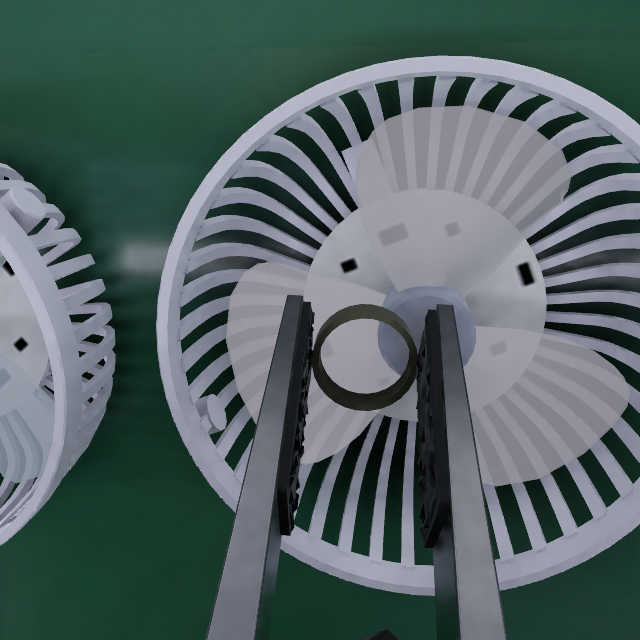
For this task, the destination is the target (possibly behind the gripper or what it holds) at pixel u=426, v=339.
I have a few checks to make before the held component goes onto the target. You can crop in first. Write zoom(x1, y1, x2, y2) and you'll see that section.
zoom(280, 110, 630, 460)
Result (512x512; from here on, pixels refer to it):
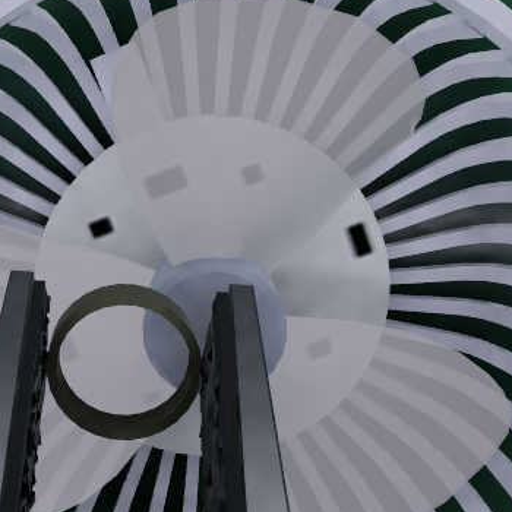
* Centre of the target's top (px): [214, 335]
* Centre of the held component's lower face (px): [123, 355]
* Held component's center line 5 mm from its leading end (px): [123, 364]
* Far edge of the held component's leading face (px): [122, 423]
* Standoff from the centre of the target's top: 20.6 mm
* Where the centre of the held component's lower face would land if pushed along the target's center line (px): [129, 323]
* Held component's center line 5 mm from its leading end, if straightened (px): [122, 364]

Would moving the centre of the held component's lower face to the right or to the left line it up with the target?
Right

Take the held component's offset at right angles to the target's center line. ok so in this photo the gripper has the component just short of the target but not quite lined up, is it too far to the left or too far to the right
too far to the left

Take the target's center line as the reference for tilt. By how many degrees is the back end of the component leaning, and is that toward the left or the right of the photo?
4°, toward the right.

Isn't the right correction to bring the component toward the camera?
No

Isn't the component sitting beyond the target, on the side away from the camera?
No

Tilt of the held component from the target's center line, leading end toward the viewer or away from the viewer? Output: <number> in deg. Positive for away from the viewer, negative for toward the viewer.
-1
